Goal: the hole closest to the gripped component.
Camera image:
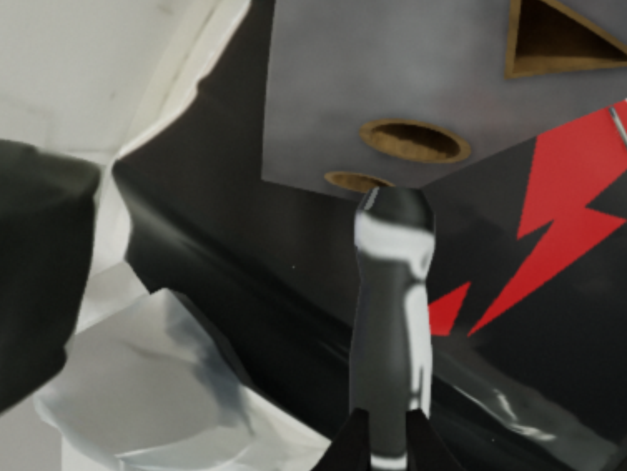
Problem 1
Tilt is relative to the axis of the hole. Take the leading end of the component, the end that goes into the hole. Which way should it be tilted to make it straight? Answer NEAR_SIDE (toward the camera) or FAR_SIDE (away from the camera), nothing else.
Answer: FAR_SIDE

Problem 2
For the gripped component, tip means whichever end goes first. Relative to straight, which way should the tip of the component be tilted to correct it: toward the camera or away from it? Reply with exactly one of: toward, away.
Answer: away

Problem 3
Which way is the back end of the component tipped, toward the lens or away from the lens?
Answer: Away from the lens

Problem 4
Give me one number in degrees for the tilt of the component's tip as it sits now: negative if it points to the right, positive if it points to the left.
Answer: +9°

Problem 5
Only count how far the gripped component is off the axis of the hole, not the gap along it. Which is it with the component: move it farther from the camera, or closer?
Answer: Move it closer to the camera, 7.1 mm.

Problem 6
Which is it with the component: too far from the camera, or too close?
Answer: Too far from the camera, 7.1 mm.

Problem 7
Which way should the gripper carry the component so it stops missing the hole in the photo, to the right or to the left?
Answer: It should carry it to the right.

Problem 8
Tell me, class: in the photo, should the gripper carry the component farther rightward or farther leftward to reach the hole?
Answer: It should carry it farther rightward.

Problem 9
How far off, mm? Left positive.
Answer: 2.2 mm
